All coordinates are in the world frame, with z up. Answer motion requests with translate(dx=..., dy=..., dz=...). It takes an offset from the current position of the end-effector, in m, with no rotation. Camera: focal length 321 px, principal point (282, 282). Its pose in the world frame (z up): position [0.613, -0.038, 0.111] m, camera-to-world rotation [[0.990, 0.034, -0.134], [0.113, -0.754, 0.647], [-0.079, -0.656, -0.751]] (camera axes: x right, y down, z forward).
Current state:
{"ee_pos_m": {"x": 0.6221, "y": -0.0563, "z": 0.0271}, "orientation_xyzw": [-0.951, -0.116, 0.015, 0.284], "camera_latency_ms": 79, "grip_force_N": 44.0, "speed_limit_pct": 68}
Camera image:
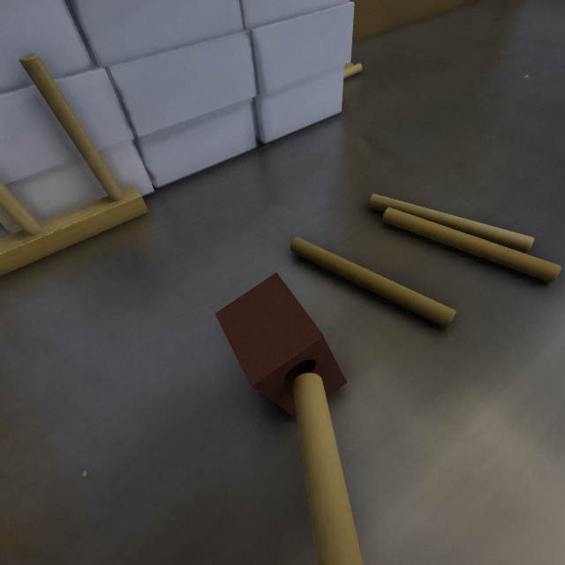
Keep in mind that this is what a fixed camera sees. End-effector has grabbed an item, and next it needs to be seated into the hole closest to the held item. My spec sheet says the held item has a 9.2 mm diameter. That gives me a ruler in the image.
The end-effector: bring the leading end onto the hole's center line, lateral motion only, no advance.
translate(dx=-0.0003, dy=-0.0002, dz=-0.0001)

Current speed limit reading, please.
68%

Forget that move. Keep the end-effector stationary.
translate(dx=0.0000, dy=0.0000, dz=0.0000)
